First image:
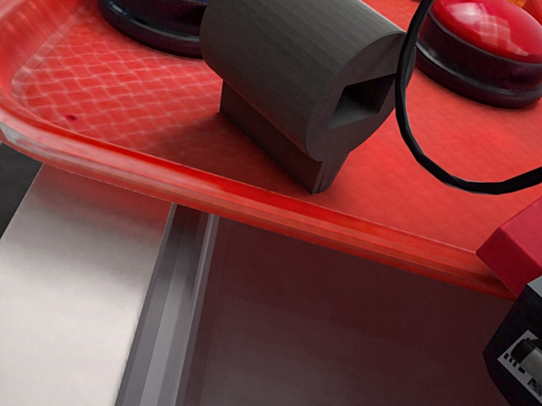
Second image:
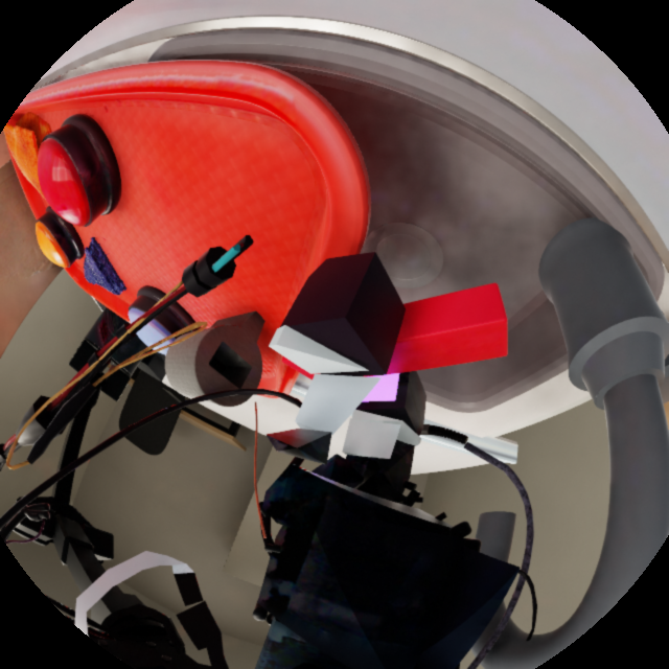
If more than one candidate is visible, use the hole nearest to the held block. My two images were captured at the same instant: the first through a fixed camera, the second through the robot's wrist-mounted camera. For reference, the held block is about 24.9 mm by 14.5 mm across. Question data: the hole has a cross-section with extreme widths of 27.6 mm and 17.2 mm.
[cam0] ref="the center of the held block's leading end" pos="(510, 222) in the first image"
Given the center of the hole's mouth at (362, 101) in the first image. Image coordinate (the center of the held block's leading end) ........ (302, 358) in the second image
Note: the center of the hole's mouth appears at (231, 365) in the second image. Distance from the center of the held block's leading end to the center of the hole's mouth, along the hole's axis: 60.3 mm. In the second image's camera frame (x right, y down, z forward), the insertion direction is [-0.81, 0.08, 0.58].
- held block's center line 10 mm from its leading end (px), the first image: (536, 247)
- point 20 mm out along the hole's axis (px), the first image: (407, 136)
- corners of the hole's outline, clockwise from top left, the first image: (344, 86), (397, 72), (378, 114), (326, 130)
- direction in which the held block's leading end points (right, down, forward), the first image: [-0.61, -0.71, 0.35]
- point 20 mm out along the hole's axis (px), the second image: (250, 365)
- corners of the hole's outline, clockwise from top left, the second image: (222, 340), (252, 367), (240, 389), (208, 364)
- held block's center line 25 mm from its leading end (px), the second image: (350, 350)
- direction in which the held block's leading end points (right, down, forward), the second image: [-0.84, 0.18, 0.52]
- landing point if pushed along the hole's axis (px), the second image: (230, 360)
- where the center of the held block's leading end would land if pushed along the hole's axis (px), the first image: (364, 105)

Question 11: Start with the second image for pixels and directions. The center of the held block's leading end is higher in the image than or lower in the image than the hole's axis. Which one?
higher

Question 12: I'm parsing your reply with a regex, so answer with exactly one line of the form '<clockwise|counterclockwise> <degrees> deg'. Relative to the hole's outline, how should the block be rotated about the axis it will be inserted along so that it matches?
clockwise 10.9 deg

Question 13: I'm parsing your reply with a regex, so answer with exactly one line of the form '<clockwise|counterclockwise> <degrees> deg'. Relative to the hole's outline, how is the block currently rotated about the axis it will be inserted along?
counterclockwise 10.9 deg

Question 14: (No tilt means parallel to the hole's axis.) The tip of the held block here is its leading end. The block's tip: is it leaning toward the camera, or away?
toward

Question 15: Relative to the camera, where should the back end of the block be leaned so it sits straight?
Toward the camera

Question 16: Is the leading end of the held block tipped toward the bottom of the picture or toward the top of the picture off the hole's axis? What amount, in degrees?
5.8° down

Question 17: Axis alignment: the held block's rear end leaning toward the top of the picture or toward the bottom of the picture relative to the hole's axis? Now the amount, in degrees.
5.8° up

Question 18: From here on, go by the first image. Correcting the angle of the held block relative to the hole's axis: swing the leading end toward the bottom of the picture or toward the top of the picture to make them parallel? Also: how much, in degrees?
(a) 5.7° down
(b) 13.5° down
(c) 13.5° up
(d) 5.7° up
a
